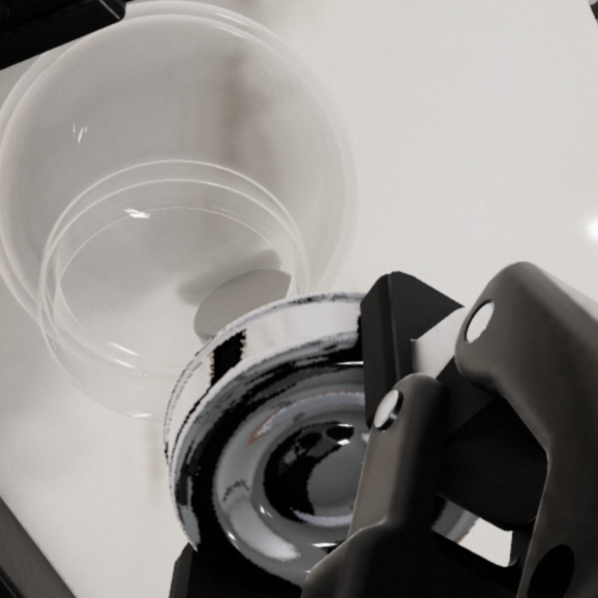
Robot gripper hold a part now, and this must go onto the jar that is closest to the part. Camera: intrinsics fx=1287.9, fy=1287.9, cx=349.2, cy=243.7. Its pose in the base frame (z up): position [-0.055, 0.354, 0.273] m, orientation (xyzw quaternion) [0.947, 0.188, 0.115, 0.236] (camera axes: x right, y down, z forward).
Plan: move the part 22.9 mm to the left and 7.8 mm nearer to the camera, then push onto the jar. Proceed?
Yes. It's already straight, so go ahead.
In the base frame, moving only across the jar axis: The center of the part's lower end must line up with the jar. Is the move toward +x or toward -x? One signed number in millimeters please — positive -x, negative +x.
24.0
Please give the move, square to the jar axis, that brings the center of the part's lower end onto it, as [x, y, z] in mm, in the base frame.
[-24.0, -3.5, 0.0]
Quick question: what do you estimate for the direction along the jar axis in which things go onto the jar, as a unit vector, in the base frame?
[0.00, 0.00, -1.00]
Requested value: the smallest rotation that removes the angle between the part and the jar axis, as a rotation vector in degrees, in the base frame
[1, 0, 0]
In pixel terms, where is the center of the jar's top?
(178, 317)
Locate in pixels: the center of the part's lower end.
(326, 428)
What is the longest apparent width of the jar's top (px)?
272
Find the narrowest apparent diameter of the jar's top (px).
227
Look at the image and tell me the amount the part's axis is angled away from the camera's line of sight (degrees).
38
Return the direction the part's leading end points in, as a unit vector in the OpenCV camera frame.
[-0.14, -0.48, 0.87]
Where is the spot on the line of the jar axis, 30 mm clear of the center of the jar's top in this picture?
(180, 421)
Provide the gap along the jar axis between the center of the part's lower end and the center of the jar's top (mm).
26.0
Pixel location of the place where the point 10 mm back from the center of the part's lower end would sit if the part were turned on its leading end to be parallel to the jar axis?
(333, 467)
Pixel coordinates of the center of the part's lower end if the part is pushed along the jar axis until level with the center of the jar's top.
(310, 340)
